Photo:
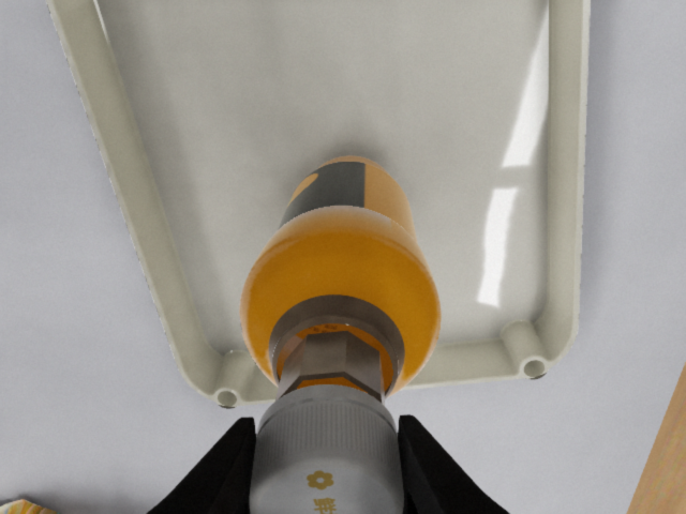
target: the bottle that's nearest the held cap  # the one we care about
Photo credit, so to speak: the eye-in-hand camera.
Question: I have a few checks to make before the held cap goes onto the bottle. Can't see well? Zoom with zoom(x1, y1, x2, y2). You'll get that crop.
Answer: zoom(180, 274, 420, 514)
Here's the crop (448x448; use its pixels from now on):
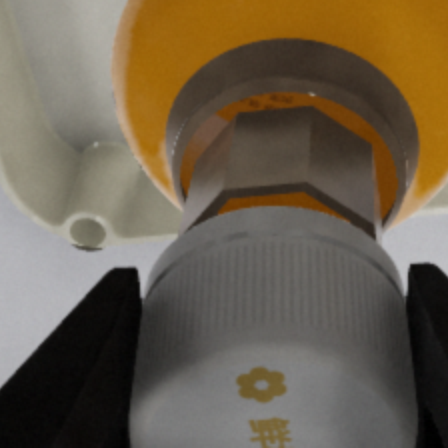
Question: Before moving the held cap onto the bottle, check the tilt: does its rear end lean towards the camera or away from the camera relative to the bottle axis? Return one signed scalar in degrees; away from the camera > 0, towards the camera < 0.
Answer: 2.1
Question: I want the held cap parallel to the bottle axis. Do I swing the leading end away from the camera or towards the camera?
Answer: away
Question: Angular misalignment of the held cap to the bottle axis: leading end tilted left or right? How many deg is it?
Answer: 4.2 deg left
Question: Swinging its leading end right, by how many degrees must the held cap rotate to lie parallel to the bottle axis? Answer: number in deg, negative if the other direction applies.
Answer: 4.2
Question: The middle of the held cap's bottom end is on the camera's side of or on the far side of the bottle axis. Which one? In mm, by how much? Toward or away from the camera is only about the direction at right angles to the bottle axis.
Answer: 2.9 mm to the far side
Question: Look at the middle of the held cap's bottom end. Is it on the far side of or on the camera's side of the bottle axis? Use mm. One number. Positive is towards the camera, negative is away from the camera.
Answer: -2.9
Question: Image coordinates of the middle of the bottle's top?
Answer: (280, 265)
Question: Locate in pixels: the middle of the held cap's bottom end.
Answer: (274, 304)
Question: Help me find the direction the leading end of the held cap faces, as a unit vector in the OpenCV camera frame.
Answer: [-0.02, -0.47, 0.88]
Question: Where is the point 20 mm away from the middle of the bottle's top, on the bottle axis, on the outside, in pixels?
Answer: (267, 401)
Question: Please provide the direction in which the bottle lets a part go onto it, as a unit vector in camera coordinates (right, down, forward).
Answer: [0.05, -0.43, 0.90]
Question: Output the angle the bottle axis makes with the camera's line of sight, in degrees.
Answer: 42.5
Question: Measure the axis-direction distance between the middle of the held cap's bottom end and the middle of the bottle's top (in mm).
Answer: 3.5
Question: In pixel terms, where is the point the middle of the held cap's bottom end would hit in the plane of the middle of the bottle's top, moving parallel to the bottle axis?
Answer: (276, 283)
